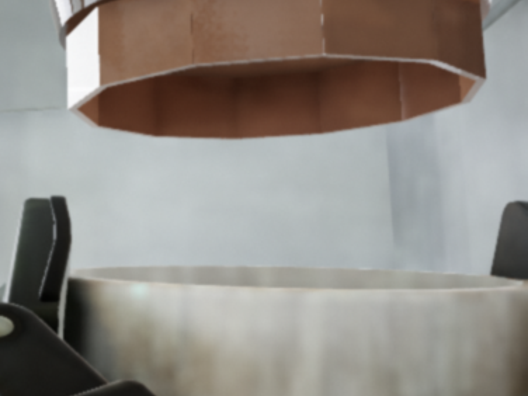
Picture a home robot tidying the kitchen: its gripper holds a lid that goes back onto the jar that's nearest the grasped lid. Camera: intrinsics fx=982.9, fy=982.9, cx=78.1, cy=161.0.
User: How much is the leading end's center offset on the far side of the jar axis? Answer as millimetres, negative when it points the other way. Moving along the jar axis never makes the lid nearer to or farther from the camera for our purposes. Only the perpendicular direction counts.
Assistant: -4.9
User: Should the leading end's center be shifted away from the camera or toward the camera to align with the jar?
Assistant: away
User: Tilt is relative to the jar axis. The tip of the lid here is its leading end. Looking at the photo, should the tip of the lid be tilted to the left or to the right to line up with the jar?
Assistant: To the left.
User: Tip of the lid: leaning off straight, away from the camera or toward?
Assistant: Toward
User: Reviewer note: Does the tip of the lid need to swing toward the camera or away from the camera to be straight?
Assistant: The tip needs to swing 4° away from the camera.
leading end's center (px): x=285, y=275
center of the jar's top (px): x=269, y=105
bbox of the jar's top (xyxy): [72, 55, 483, 139]
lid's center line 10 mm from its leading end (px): x=285, y=339
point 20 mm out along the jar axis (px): x=275, y=225
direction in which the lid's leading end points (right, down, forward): [0.01, -1.00, 0.06]
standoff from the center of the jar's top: 28.3 mm
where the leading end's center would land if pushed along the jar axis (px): x=276, y=99
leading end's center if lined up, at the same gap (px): x=278, y=276
